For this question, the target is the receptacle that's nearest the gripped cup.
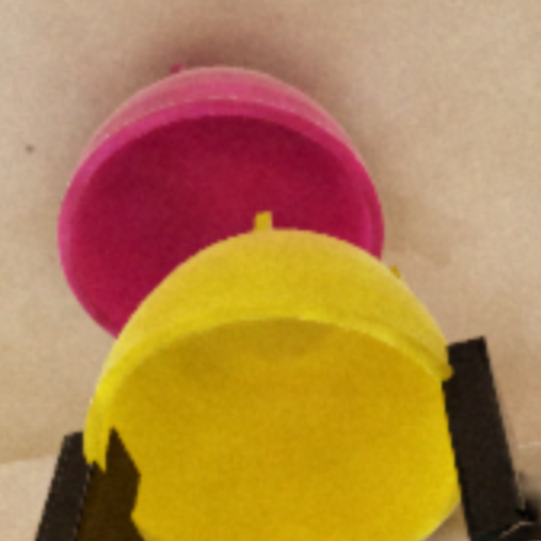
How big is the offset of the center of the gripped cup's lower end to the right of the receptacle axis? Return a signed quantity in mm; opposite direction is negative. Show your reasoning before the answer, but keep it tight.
Leading end at (284, 314), receptacle at (222, 248)
Gap along the axis ≈ 10.2 mm
Pushed straight in, it lands at (280, 280)
Its miss has a component of 55.0 px to the right
Scale that way ≈ 5.47 px/mm
Offset = 55.0 / 5.47 = 10.1 mm
Final answer: 10.1

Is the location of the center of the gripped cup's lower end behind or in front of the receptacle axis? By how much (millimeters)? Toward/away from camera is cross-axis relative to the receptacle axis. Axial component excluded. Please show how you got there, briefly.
Leading end at (284, 314), receptacle at (222, 248)
Gap along the axis ≈ 10.2 mm
Pushed straight in, it lands at (280, 280)
Its miss has a component of 35.6 px away from the viewer
Scale that way ≈ 4.4 px/mm
Offset = 35.6 / 4.4 = 8.1 mm
Final answer: Behind, 8.1 mm

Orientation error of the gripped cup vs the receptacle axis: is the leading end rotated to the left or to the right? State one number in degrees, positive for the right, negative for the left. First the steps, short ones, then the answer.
Leading end at (284, 314)
30 mm back along its center line: (281, 437)
If it were straight, that would be at (297, 437)
The difference has a component of 15.4 px to the left
At about 6.51 px/mm, that's 15.4 / 6.51 = 2.4 mm
Its tail end leans asin(2.4 / 30) = 5° that way, so its leading end points to the right
Final answer: 5
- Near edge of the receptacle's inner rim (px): (211, 115)
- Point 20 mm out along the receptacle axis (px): (225, 318)
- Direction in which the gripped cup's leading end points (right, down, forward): [0.00, -0.56, 0.83]
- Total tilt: 5°
